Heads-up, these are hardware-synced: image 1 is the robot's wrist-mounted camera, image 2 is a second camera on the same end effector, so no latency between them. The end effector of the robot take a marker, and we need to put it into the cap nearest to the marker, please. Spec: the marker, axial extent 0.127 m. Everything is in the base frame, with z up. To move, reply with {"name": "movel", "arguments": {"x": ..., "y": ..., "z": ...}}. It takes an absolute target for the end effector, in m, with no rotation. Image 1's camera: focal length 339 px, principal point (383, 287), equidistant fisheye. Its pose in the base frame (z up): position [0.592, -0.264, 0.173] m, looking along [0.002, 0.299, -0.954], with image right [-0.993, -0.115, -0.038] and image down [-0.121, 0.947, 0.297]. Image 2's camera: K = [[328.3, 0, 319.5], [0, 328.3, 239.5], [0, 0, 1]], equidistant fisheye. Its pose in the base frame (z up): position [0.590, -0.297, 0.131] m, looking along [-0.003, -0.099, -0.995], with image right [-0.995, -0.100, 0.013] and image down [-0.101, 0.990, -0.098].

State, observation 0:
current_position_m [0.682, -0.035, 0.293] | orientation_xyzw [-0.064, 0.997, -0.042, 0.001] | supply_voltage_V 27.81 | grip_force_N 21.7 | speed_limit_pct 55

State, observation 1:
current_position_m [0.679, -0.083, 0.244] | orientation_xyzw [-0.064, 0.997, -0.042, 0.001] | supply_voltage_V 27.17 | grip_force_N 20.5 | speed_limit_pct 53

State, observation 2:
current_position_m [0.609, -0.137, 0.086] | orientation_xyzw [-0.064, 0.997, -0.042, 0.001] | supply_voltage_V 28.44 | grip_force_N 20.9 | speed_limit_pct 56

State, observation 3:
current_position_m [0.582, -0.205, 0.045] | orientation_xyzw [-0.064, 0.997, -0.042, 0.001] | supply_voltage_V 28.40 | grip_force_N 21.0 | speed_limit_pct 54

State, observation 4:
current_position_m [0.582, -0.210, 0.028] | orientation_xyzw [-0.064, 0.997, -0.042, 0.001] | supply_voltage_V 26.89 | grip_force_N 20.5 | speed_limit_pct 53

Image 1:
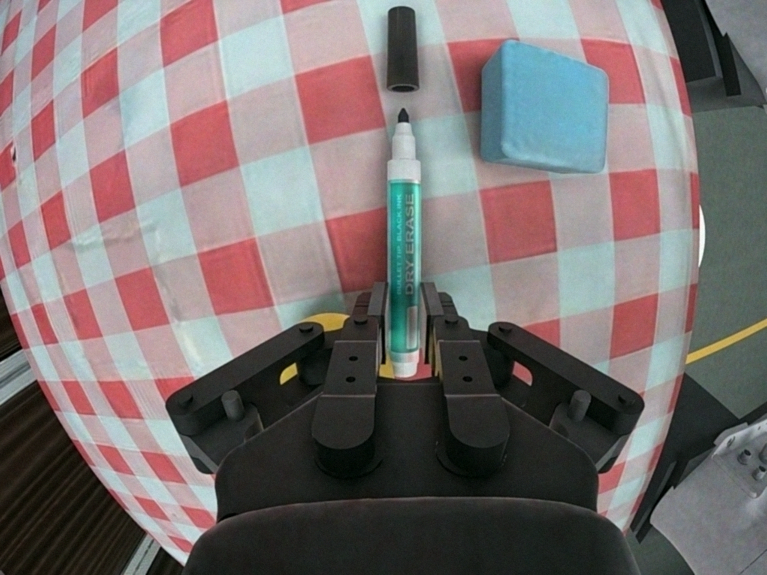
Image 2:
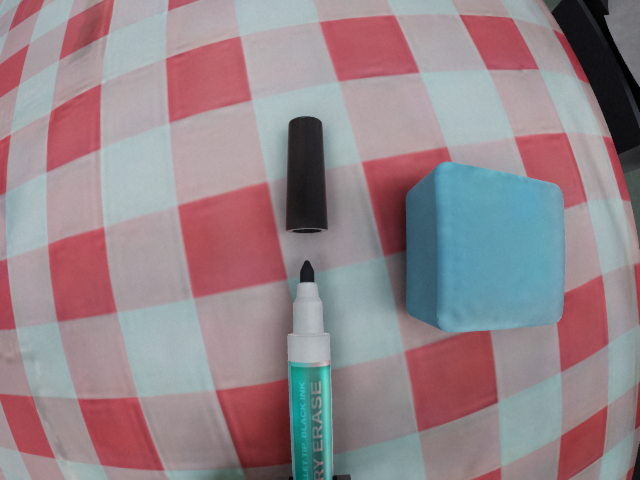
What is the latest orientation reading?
[-0.064, 0.997, -0.042, 0.001]
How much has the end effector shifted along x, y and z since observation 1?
[-0.097, -0.127, -0.216]
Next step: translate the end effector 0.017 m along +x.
{"name": "movel", "arguments": {"x": 0.599, "y": -0.210, "z": 0.028}}
